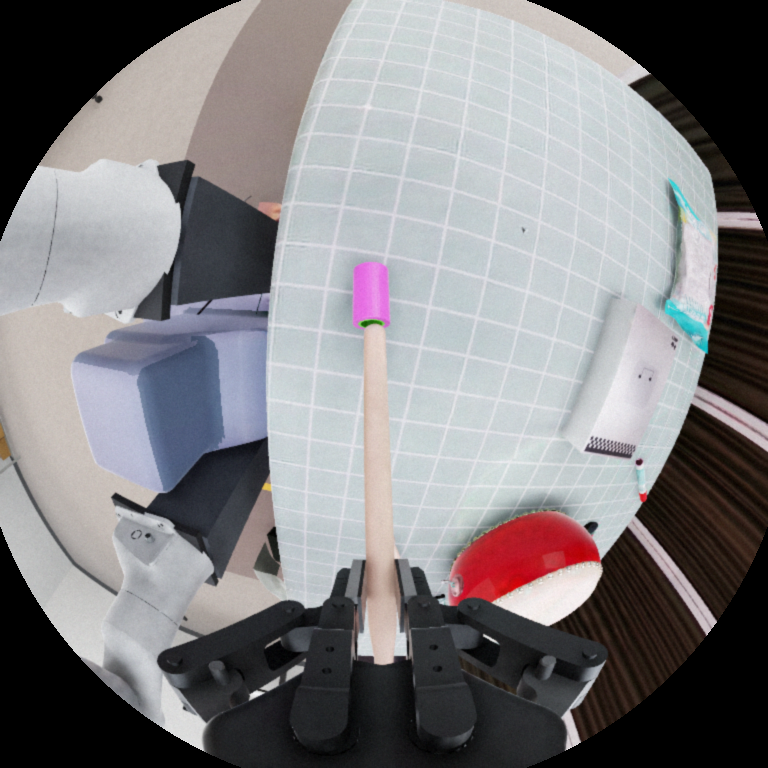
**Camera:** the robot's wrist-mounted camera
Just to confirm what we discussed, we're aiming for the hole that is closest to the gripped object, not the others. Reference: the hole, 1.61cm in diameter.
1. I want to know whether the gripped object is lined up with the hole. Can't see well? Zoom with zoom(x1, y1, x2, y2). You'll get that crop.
zoom(320, 300, 430, 410)
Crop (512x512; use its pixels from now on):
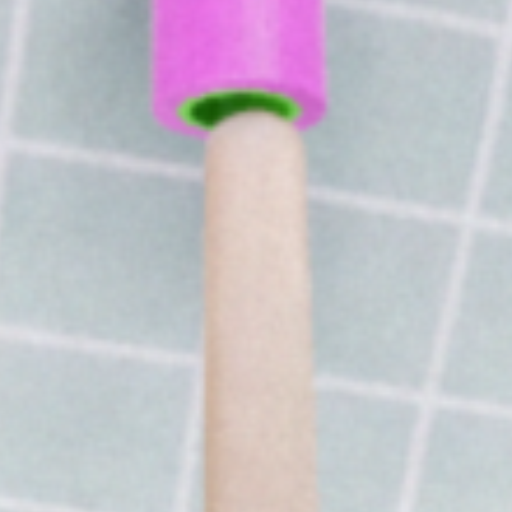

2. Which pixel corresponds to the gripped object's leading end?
(254, 132)

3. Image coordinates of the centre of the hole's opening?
(240, 111)

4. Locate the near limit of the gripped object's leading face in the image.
(254, 103)

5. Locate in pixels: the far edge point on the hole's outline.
(240, 129)

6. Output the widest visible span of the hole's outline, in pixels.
102

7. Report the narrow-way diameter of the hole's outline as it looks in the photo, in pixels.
36

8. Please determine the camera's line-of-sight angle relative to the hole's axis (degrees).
69.4

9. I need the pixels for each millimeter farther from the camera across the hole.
2.2

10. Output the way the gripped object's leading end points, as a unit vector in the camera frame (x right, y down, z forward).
[-0.03, -0.88, 0.48]

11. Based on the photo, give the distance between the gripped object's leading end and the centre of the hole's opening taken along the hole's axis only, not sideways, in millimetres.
4

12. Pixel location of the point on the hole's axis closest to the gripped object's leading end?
(240, 135)

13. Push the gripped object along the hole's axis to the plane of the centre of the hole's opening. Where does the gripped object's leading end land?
(253, 107)

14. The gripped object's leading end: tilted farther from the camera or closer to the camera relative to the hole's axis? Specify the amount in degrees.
20.5° farther

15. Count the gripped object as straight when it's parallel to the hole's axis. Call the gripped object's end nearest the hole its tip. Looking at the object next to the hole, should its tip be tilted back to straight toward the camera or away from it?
Its tip should be tilted back toward the camera.
